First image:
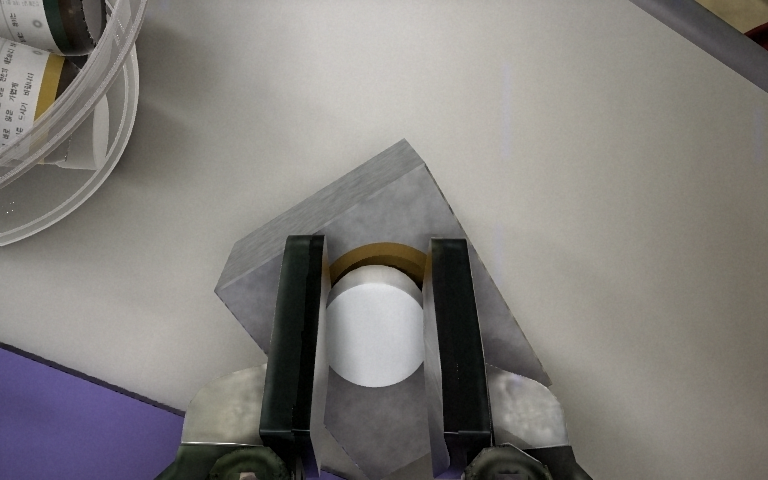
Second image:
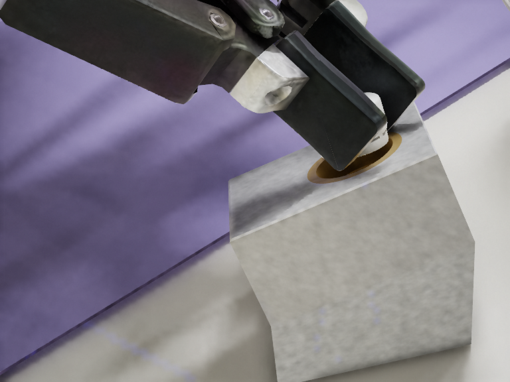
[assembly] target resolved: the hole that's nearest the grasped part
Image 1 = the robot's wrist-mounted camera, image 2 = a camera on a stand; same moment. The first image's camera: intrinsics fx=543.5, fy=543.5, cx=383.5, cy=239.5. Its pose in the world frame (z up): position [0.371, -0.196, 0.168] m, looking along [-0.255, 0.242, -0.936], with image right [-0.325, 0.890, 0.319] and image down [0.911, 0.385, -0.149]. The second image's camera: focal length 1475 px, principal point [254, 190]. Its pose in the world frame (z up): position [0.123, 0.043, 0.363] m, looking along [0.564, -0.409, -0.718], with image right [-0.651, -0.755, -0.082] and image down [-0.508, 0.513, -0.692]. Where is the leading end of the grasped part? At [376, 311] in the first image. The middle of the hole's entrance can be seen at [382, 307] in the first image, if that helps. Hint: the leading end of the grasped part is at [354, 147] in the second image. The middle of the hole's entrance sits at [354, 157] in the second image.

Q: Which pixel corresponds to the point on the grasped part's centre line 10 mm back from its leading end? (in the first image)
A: [375, 329]
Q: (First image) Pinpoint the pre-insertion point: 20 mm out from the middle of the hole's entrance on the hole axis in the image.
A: [394, 358]
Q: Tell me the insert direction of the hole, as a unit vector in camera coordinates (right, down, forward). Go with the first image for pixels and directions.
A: [-0.11, -0.34, 0.93]
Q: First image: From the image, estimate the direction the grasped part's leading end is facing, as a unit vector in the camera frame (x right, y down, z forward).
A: [0.01, -0.22, 0.97]
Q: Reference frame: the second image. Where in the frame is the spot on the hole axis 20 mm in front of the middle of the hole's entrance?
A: [327, 97]
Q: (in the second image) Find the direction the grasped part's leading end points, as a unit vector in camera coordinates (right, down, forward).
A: [0.25, 0.92, 0.31]
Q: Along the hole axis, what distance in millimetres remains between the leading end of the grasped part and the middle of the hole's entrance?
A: 2.5 mm
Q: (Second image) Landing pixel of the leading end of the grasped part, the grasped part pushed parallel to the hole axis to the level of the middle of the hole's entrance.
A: [357, 154]
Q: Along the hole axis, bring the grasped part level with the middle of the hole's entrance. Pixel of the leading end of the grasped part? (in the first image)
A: [375, 306]
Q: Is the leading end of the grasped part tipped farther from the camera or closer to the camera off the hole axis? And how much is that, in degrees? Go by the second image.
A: Closer, 1 deg
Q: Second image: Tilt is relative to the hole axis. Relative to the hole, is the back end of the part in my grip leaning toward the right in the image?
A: Yes
